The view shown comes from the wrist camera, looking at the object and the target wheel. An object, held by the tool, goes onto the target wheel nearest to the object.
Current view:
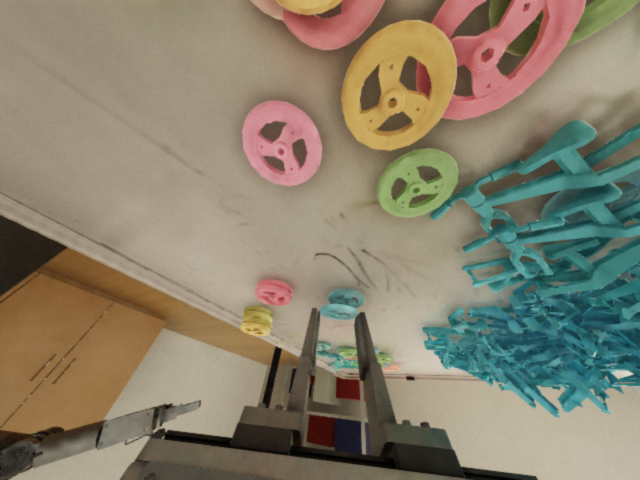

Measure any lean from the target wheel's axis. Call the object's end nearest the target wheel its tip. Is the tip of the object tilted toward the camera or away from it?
toward

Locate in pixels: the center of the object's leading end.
[338, 309]

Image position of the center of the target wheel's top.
[346, 302]

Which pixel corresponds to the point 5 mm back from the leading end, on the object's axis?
[338, 315]

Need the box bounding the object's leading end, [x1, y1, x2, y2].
[319, 302, 357, 314]

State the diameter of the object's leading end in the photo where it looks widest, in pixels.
37 px

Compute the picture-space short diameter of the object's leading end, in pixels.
12 px

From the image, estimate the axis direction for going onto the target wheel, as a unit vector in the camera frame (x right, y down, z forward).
[0.10, -0.72, 0.69]

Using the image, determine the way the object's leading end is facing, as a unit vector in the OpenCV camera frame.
[0.09, -0.79, 0.61]

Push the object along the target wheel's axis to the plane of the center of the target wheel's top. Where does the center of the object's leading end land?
[338, 301]
